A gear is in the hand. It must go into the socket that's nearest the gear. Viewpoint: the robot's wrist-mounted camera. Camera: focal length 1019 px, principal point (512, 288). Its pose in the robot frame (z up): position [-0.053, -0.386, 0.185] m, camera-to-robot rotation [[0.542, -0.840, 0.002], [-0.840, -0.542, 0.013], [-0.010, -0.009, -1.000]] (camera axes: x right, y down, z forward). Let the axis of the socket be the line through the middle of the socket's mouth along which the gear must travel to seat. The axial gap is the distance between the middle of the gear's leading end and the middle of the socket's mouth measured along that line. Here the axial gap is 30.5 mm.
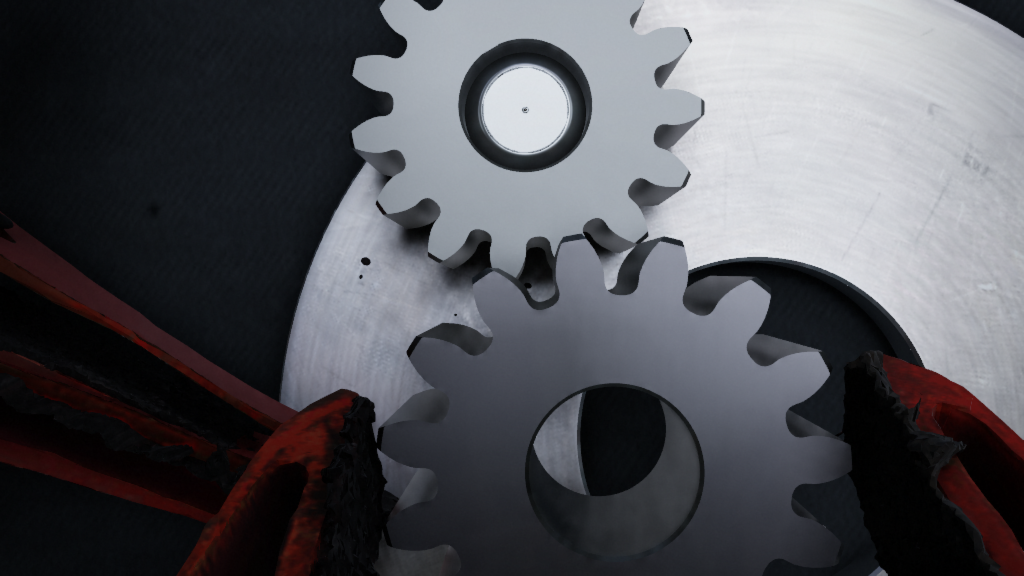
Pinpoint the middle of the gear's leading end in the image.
(598, 428)
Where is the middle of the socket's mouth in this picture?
(757, 437)
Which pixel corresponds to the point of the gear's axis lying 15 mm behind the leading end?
(606, 452)
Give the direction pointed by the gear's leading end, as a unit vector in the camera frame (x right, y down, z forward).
[0.03, -0.02, 1.00]
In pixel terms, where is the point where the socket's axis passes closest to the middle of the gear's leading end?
(819, 474)
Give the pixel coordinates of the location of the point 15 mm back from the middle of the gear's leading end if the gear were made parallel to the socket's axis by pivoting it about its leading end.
(609, 448)
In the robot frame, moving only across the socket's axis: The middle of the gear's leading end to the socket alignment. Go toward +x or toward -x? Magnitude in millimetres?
9.2 mm +x
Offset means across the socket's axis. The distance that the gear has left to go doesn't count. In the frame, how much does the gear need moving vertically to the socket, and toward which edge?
5.1 mm, toward the bottom edge
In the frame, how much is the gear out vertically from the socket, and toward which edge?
5.1 mm, toward the top edge
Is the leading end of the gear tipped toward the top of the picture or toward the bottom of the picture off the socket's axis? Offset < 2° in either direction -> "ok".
ok
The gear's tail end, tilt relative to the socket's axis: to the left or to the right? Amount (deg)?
1.1° left
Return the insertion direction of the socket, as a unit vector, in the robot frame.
[0.00, 0.00, -1.00]
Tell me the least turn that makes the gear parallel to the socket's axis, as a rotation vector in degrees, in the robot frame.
[0, 2, 0]
